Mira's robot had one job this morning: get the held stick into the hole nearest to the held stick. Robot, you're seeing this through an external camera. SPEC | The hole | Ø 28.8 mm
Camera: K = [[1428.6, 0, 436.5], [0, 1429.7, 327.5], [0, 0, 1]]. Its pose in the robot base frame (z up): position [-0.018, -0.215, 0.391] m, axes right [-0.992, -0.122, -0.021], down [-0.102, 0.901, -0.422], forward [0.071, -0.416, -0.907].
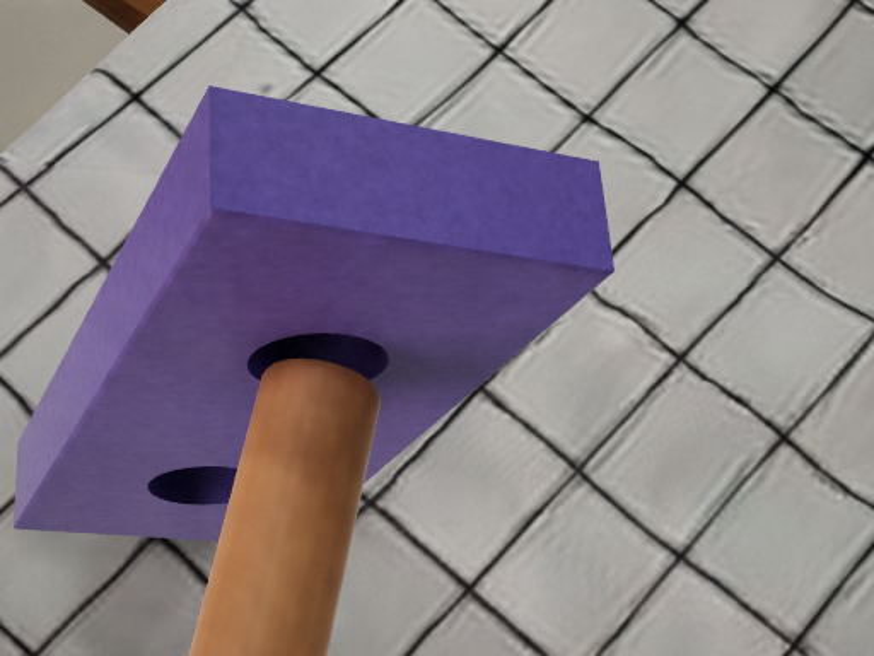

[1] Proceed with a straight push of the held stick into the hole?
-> No. Tilt the held stick's back end 14° right and 4° farther from the camera, pivoting on its leading end. Then guide it straight in.
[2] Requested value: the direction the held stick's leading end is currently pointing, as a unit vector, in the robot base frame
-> [-0.05, -0.99, -0.09]
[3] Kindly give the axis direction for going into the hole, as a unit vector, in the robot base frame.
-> [0.20, -0.98, 0.00]
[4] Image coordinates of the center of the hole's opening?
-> (318, 363)
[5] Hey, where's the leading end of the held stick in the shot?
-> (322, 386)
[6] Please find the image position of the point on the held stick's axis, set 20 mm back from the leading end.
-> (301, 476)
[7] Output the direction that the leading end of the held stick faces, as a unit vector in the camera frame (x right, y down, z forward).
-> [0.17, -0.85, 0.49]
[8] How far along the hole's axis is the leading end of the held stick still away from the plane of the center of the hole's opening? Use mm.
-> 5 mm
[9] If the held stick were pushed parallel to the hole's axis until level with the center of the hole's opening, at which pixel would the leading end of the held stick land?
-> (321, 362)
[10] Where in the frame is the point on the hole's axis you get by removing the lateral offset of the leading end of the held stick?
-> (319, 386)
